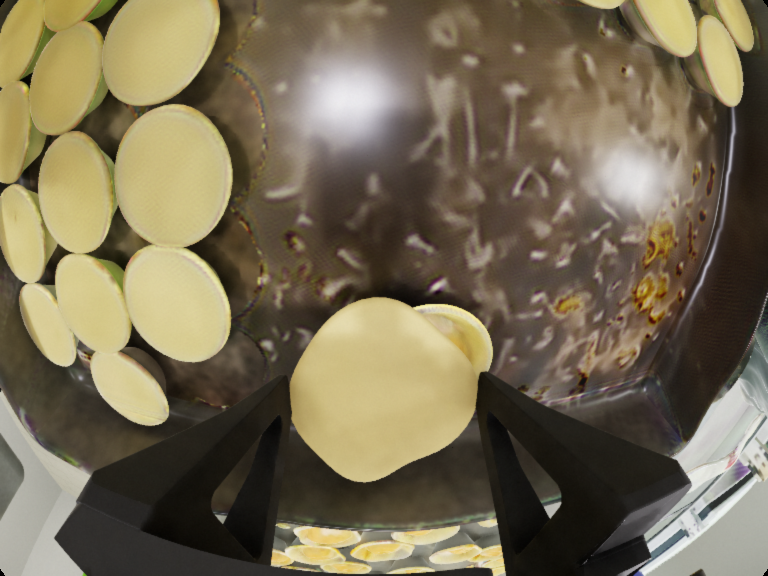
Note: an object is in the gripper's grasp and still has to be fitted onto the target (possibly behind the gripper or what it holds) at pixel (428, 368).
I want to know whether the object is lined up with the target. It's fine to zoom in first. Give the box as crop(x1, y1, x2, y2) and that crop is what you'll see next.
crop(190, 136, 630, 576)
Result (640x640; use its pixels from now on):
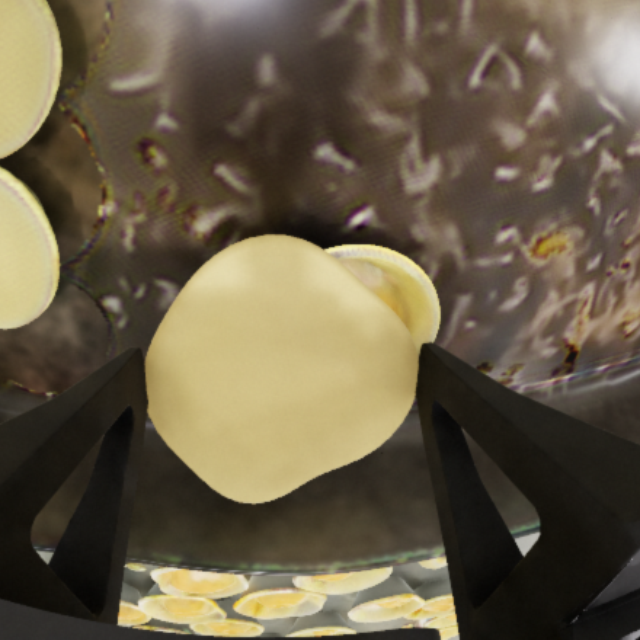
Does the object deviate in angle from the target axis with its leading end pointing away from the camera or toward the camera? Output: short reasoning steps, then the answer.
If it were straight, the object would be seen about 43° from end-on
It's seen about 31° from end-on
Its tail end leans 43 - 31 = 12° toward the camera, so its leading end points away from the camera
Answer: away
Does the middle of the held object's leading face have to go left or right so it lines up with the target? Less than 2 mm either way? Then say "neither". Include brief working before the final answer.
Leading end at (282, 368), target at (346, 338)
Gap along the axis ≈ 10.4 mm
Pushed straight on, it lands at (280, 342)
Its miss has a component of 66.2 px left
Scale that way ≈ 3.74 px/mm
Offset = 66.2 / 3.74 = 17.7 mm
Answer: right
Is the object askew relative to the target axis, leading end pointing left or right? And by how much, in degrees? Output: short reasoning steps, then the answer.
Leading end at (282, 368)
10 mm back along its center line: (283, 391)
If it were straight, that would be at (285, 397)
The difference has a component of 0.8 px left
At about 4.3 px/mm, that's 0.8 / 4.3 = 0.2 mm
Its tail end leans asin(0.2 / 10) = 1° that way, so its leading end points right
Answer: right, 1 degree
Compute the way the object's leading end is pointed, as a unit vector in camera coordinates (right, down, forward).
[-0.01, -0.24, 0.97]
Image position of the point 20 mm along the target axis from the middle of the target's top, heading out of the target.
(361, 389)
